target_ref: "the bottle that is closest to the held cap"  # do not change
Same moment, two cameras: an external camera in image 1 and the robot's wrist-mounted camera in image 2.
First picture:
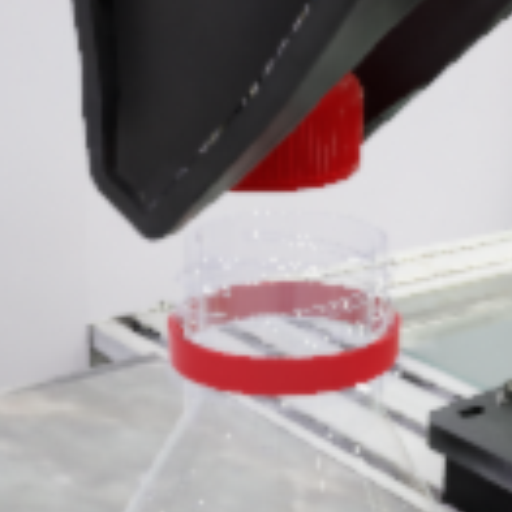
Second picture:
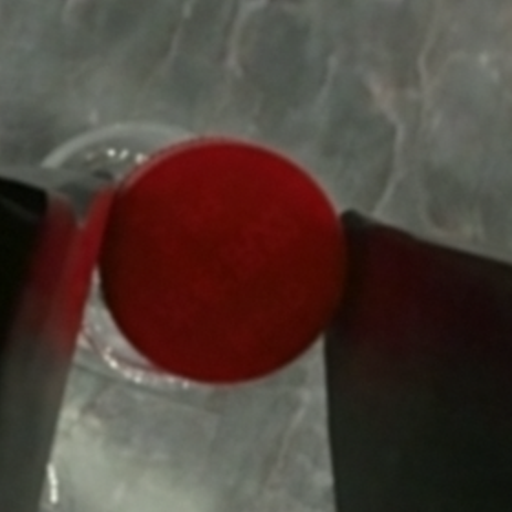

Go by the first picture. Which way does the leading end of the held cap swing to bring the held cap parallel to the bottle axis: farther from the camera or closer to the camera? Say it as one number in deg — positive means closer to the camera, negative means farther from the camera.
3
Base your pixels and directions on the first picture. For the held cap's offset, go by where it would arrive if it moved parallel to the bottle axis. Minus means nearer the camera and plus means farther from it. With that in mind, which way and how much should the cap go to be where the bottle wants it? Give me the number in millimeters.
-6.8 mm
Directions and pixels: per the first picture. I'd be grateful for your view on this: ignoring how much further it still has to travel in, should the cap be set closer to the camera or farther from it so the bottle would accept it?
closer
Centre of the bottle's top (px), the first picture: [288, 236]
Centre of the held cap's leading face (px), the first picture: [243, 156]
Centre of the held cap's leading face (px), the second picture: [214, 252]
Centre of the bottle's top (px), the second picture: [174, 303]
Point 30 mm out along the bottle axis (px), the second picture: [210, 357]
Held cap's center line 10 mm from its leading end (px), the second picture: [226, 267]
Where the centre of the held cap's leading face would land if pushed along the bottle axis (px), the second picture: [203, 246]
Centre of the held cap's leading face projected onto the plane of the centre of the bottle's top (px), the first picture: [243, 220]
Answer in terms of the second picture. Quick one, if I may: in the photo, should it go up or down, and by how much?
Down, 7.7 mm
